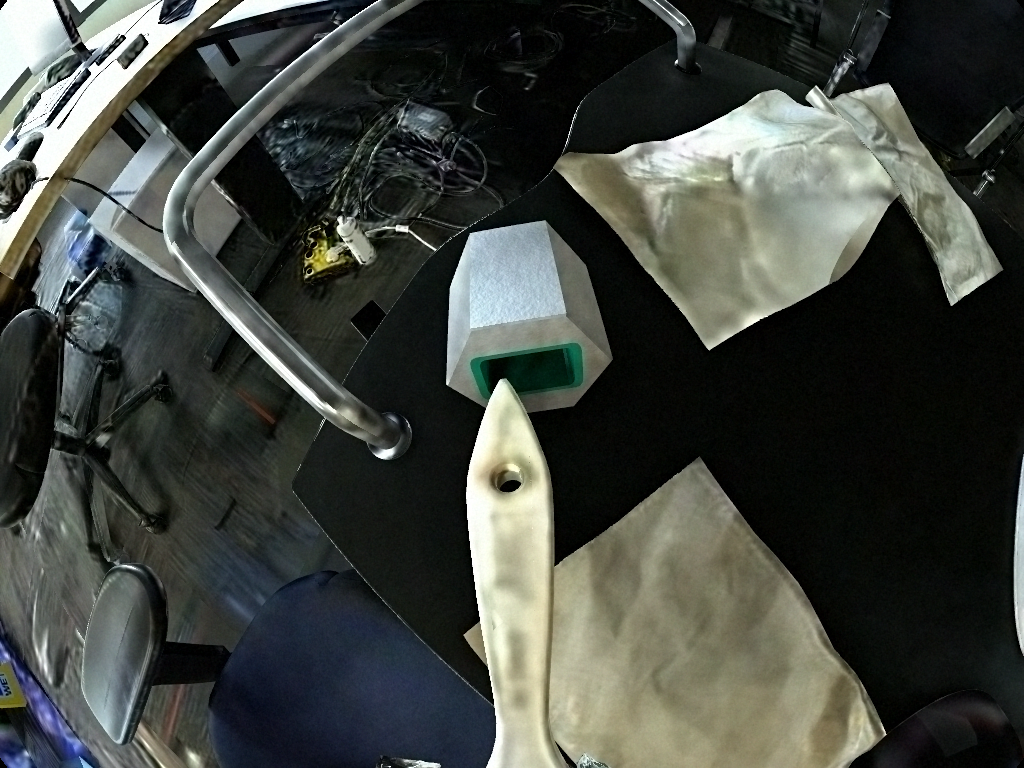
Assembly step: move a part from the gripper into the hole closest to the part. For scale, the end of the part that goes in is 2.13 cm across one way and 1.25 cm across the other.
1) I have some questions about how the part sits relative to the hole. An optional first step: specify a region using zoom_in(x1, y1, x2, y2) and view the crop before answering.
zoom_in(250, 290, 690, 730)
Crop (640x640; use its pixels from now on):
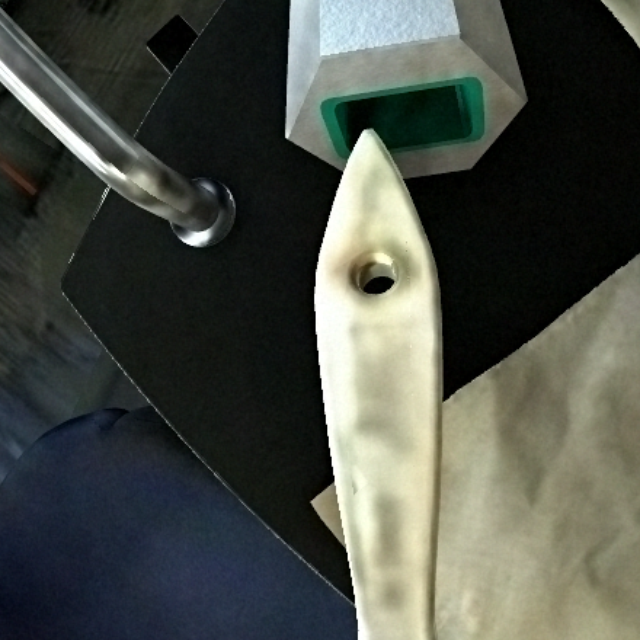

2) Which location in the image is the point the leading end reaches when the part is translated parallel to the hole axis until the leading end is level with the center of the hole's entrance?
(370, 129)

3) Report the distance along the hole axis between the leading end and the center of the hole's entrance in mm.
3.2 mm

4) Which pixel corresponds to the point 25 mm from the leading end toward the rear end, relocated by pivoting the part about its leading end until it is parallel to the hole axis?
(379, 257)

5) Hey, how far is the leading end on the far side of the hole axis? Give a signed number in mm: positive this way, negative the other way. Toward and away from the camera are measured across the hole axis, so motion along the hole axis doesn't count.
1.5

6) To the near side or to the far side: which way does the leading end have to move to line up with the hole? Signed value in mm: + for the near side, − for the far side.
1.5

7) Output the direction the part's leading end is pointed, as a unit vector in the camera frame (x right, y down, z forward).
[-0.06, -0.85, 0.52]

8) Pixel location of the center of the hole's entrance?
(405, 121)

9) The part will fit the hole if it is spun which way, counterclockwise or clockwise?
counterclockwise

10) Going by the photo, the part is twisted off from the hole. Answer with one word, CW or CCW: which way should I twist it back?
CCW

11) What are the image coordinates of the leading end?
(371, 141)

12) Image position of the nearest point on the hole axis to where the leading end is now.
(407, 134)

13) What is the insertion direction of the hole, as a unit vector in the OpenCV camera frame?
[-0.07, -0.80, 0.59]

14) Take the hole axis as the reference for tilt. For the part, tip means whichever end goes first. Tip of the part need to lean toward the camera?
No

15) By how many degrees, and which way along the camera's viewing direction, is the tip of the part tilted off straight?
5° toward the camera

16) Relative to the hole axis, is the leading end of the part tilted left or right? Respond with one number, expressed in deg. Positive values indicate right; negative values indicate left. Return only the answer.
1
